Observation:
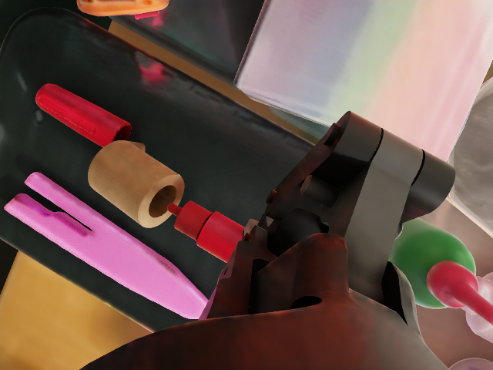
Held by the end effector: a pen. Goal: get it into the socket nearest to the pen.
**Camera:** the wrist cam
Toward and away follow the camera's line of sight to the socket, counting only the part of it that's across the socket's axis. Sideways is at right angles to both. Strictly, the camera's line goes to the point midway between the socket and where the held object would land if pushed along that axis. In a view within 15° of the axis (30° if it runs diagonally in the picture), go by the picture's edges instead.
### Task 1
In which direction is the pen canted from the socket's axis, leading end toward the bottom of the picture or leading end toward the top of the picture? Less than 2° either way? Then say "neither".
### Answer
Down
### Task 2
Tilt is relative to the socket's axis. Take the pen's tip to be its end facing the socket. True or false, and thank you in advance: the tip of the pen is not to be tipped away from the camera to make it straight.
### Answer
False
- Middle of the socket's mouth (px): (163, 201)
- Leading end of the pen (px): (168, 205)
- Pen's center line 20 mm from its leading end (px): (203, 226)
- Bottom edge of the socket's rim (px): (151, 217)
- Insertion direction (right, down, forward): [-0.79, -0.48, 0.38]
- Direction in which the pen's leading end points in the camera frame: [-0.86, -0.47, 0.17]
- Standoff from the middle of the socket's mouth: 2.8 mm
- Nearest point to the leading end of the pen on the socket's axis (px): (167, 204)
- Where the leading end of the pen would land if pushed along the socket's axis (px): (164, 202)
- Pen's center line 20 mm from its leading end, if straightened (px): (198, 227)
